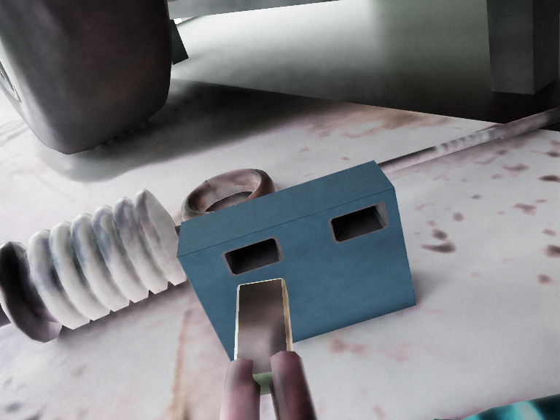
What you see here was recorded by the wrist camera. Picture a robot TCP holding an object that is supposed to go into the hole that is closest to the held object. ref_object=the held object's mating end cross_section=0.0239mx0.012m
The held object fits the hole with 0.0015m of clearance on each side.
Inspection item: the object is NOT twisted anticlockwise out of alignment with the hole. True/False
True
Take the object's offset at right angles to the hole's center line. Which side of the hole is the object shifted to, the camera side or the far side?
The camera side, 1.2 mm.
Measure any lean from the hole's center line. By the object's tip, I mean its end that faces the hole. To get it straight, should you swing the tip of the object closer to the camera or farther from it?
farther
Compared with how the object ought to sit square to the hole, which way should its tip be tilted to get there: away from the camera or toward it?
Away from the camera
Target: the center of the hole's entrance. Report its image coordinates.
(253, 256)
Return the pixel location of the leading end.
(260, 288)
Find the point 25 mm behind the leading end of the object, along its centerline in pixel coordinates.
(266, 328)
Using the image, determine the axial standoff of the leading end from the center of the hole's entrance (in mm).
27.8 mm
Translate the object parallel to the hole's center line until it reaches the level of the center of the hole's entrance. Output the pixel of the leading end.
(256, 254)
